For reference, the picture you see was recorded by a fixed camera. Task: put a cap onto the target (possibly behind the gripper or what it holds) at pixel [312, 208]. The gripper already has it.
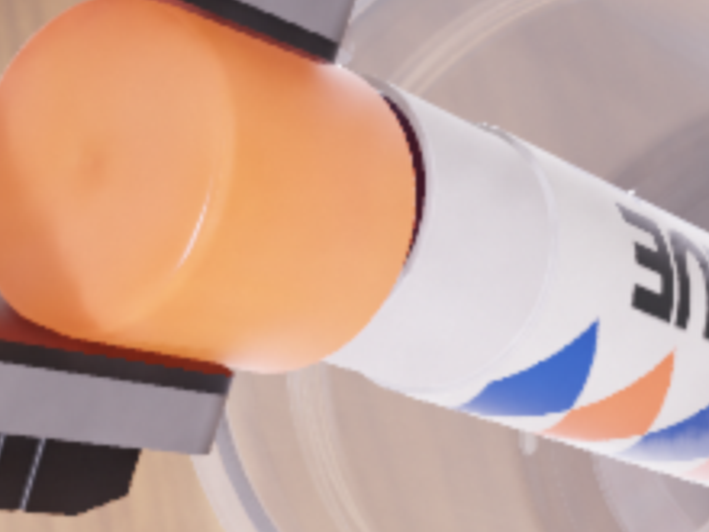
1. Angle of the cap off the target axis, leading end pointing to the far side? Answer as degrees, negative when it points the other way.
4.7
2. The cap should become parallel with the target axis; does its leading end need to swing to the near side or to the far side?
near side
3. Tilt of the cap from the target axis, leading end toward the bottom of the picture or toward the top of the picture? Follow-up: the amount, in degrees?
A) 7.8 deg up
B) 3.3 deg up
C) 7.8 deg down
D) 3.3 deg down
B
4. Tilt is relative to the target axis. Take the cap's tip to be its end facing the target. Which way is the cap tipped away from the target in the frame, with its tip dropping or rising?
rising
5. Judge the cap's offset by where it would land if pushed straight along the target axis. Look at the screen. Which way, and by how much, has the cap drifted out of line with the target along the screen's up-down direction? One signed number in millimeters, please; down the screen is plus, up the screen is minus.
+2 mm
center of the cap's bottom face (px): [279, 214]
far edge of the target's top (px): [216, 170]
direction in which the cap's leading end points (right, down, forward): [0.68, 0.16, 0.72]
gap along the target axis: 4 mm
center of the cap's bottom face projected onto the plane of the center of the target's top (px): [307, 225]
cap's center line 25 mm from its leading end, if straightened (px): [73, 135]
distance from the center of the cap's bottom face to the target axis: 2 mm
